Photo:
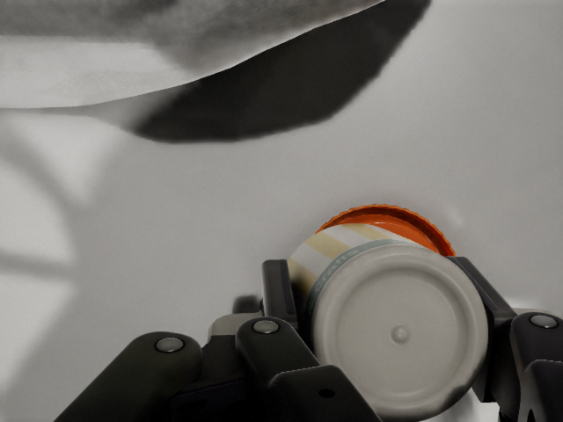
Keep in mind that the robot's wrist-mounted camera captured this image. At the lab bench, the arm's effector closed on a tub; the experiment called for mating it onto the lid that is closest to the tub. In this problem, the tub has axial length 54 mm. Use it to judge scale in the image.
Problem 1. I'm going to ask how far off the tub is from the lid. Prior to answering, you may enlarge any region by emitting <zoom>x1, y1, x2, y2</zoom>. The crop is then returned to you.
<zoom>160, 82, 500, 422</zoom>
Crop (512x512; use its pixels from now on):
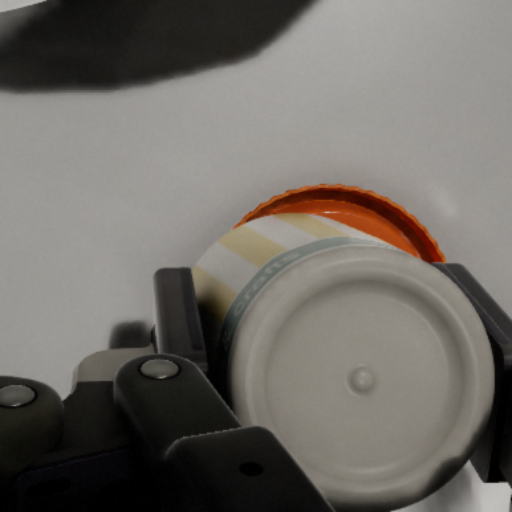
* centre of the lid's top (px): [331, 313]
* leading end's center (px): [293, 332]
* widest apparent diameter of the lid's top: 213 px
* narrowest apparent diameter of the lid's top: 205 px
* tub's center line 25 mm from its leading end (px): [321, 350]
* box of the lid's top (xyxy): [226, 207, 436, 419]
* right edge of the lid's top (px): [436, 312]
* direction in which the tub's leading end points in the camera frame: [-0.07, 0.01, 1.00]
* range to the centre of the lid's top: 19.7 cm
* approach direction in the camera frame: [-0.05, 0.03, 1.00]
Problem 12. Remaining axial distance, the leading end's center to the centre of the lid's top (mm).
Can't tell exactly from nearly end-on: about 0 to 16 mm. A side view would help.
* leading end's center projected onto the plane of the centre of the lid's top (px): [289, 329]
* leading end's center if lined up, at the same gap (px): [336, 315]
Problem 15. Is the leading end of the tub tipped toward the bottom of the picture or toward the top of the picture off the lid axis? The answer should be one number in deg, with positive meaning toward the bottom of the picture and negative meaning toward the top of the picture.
-1
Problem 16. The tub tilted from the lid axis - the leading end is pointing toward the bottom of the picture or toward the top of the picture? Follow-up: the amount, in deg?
up, 1 degree
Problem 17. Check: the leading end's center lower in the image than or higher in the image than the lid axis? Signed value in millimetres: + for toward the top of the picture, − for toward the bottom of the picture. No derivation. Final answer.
-3.2
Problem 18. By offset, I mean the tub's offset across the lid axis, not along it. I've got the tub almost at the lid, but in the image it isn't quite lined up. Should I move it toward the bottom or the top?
top
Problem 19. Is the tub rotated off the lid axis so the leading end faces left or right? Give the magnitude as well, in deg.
left, 1 degree
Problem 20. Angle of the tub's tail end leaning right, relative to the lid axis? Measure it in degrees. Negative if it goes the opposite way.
1
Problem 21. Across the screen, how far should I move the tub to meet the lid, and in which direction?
8.5 mm to the right
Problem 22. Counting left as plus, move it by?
-8.5 mm
